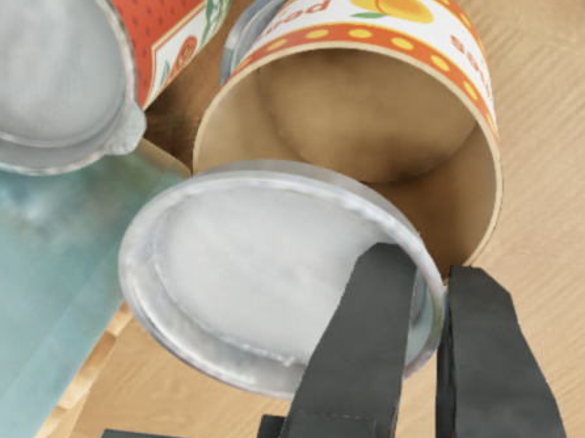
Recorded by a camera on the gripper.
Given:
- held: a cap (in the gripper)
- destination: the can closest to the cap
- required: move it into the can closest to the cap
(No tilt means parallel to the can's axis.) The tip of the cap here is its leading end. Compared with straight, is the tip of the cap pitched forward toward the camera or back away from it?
The tip is pitched forward toward the camera.

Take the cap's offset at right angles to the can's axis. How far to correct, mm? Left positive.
-6.2 mm

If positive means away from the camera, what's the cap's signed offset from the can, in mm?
+19.4 mm

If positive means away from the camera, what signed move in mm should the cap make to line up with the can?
-19.4 mm

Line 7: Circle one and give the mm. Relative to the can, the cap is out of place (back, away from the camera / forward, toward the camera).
Back, away from the camera, 19.4 mm
